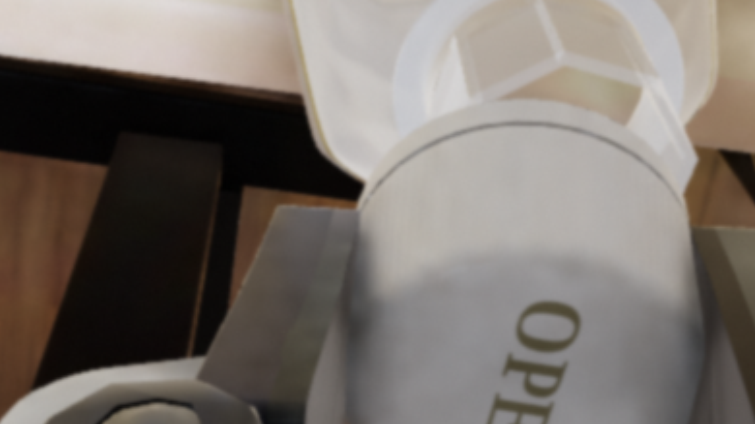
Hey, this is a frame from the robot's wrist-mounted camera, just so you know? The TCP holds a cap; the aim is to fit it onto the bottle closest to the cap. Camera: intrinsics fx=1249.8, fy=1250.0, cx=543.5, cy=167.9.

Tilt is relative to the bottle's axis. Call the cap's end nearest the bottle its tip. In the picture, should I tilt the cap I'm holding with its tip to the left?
Yes
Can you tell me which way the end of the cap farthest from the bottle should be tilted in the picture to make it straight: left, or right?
Right
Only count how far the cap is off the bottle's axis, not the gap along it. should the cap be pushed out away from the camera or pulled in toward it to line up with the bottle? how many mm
pulled in toward the camera, 1.1 mm
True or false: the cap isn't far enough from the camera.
False
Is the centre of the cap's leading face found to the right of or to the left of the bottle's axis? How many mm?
left, 6.1 mm
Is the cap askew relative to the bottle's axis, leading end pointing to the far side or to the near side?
near side
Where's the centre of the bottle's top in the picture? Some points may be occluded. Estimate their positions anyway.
[568, 174]
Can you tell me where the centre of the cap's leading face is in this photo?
[521, 240]
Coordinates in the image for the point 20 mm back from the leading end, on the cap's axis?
[523, 390]
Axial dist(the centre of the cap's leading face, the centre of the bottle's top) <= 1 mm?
no
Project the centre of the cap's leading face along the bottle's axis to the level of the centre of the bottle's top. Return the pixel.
[511, 201]
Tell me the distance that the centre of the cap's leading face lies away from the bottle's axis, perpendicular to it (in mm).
6.2 mm
